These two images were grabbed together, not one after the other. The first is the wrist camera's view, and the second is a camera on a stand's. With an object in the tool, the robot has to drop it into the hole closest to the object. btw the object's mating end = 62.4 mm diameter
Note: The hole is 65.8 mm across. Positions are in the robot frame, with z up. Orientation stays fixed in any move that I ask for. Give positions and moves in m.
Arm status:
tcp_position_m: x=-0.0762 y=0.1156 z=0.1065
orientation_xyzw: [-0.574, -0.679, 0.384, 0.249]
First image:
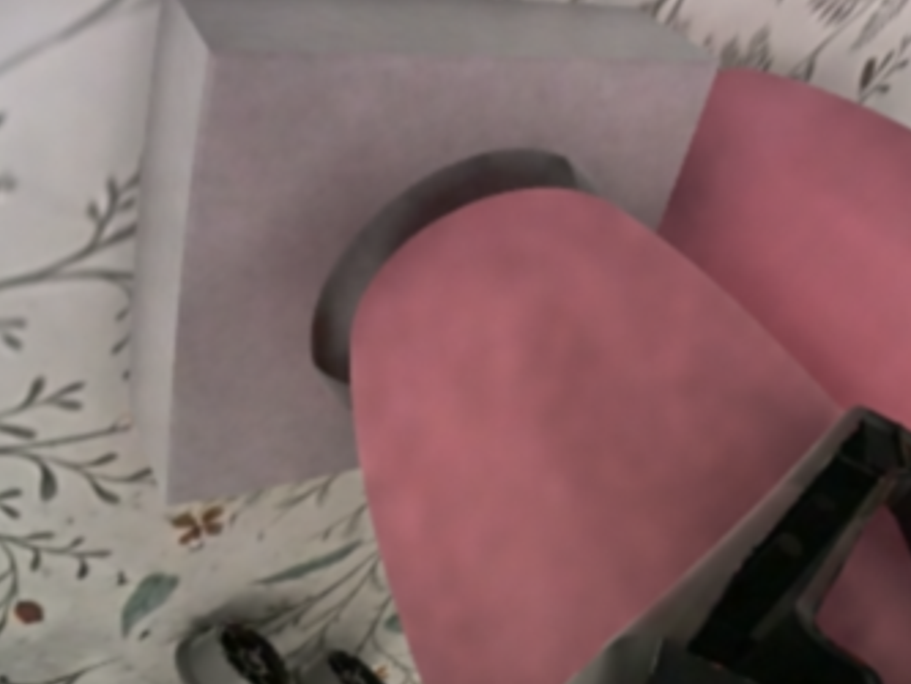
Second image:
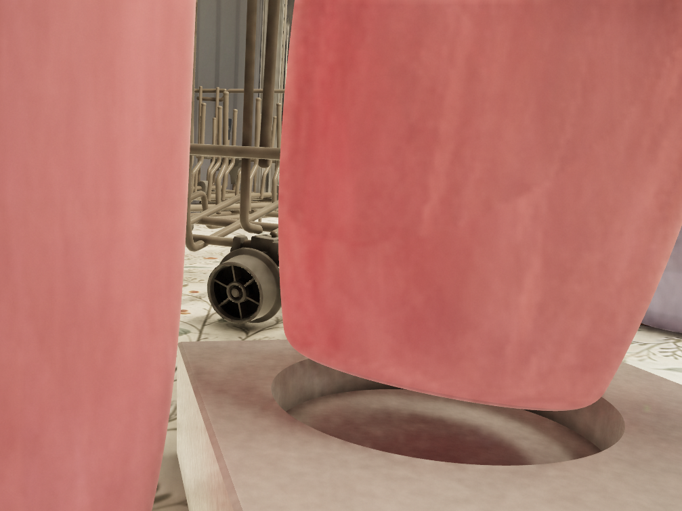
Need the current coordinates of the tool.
x=-0.0762 y=0.1156 z=0.1065
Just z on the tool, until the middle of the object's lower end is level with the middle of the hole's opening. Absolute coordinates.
x=-0.0762 y=0.1156 z=0.1019
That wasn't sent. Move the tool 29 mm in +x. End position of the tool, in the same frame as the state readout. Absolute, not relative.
x=-0.0472 y=0.1156 z=0.1065
